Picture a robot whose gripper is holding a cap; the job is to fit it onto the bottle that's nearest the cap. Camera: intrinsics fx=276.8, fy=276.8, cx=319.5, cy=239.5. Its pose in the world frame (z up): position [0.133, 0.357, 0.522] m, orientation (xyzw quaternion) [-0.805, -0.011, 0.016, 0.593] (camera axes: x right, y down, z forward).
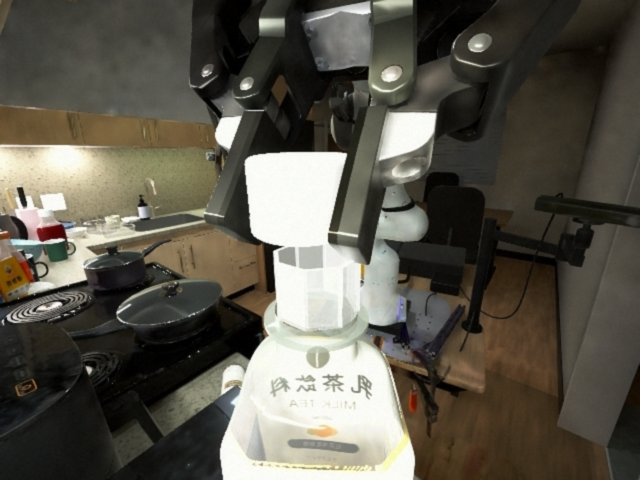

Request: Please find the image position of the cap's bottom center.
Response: (303, 228)
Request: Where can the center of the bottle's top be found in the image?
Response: (315, 253)
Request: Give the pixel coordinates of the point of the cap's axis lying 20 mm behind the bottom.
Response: (299, 162)
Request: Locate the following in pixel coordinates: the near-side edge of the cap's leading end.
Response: (303, 251)
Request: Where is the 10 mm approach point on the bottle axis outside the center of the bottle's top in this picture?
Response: (315, 220)
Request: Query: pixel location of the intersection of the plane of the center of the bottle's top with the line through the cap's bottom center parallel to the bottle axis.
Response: (304, 246)
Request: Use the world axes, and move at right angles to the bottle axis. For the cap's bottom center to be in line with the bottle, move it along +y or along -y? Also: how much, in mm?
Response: -y, 6.2 mm
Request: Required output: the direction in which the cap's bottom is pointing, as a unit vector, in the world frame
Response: [0.01, 0.12, -0.99]
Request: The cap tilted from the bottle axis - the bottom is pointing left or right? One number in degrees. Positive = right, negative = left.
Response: 1.1
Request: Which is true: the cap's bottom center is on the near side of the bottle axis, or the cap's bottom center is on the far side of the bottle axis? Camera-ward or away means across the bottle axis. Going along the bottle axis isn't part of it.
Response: far side
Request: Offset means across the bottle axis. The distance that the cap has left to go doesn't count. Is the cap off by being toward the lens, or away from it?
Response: Away from the lens, 6.5 mm.
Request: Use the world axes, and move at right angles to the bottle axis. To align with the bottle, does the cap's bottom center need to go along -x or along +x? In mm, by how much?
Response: +x, 4.0 mm
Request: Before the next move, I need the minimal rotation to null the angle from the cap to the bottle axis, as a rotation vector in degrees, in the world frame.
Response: [-7, 1, 0]
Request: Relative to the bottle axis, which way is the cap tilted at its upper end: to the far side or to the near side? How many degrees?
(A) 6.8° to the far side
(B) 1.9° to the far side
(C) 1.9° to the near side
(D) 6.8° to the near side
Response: D
